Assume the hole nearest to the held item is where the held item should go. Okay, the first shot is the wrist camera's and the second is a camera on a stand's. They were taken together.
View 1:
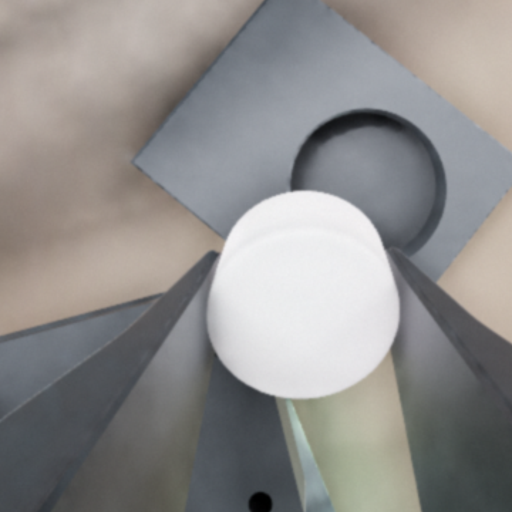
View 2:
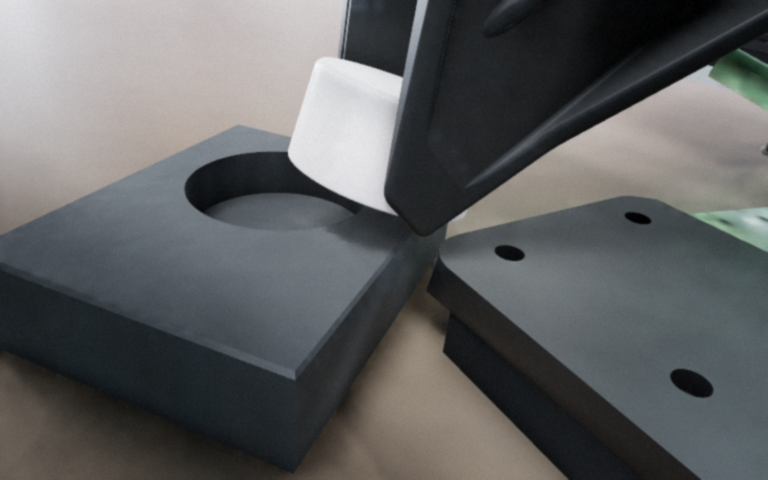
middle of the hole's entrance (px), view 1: [366, 188]
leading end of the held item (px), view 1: [304, 267]
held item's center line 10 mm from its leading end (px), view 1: [304, 291]
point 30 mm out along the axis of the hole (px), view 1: [379, 201]
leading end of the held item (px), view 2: [378, 180]
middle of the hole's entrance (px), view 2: [280, 185]
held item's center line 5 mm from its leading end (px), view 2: [386, 158]
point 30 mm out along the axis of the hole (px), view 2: [280, 52]
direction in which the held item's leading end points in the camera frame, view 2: [-0.33, 0.88, 0.35]
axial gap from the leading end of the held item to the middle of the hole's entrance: 8 mm
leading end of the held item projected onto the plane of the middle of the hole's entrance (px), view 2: [375, 213]
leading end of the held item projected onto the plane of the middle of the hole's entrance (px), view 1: [305, 259]
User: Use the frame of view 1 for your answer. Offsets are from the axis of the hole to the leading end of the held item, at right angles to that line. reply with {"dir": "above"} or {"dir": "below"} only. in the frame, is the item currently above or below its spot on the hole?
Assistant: {"dir": "below"}
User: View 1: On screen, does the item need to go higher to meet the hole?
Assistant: Yes
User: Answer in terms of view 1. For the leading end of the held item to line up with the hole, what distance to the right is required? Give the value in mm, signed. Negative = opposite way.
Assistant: +16
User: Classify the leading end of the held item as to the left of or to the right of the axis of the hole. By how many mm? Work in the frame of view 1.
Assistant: 16 mm left
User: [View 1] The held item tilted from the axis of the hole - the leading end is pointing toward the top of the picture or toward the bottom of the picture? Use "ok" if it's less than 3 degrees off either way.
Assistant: up
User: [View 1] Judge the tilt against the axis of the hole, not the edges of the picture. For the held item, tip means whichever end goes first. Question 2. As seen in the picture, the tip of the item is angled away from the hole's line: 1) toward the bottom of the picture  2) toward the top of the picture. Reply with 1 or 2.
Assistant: 2
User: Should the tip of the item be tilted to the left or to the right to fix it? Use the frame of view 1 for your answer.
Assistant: The tip should be tilted to the right.
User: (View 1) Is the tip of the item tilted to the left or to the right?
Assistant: The tip is tilted to the left.
